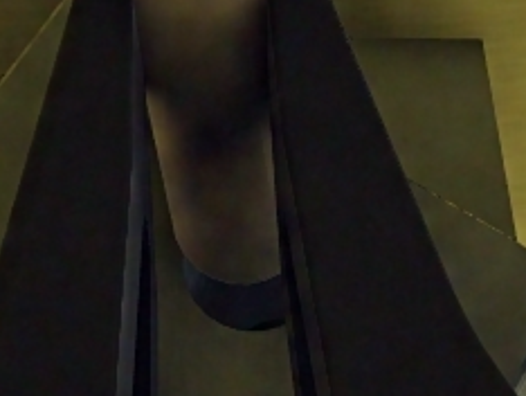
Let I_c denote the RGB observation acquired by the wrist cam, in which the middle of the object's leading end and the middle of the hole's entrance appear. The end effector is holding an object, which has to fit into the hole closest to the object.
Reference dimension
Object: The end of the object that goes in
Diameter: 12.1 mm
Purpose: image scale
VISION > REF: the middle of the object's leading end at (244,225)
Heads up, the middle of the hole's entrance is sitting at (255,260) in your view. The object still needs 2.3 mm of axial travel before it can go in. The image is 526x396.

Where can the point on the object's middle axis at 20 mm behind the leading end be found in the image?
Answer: (229,132)
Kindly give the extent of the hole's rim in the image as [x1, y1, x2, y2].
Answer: [182, 192, 327, 331]
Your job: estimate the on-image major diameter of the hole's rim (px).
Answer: 146
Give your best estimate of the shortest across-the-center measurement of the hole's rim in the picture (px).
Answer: 138
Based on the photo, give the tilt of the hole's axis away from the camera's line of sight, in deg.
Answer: 20
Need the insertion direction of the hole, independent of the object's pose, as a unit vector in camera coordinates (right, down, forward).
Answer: [0.05, 0.49, 0.87]
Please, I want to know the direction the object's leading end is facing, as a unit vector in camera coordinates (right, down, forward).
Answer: [0.03, 0.51, 0.86]
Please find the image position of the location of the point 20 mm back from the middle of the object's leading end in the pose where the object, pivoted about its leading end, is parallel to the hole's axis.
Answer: (224,136)
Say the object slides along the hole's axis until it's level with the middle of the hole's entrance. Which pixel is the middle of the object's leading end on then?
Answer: (246,234)
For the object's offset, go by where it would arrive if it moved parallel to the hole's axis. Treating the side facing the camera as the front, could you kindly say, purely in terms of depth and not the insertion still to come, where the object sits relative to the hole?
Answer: Behind it
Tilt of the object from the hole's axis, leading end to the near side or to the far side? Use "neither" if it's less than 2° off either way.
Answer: neither
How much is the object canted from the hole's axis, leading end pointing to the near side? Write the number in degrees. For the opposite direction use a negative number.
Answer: 1
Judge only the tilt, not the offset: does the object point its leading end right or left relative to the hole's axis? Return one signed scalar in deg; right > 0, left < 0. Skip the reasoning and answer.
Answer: -1
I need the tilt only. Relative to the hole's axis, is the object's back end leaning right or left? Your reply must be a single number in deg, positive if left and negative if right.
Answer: -1
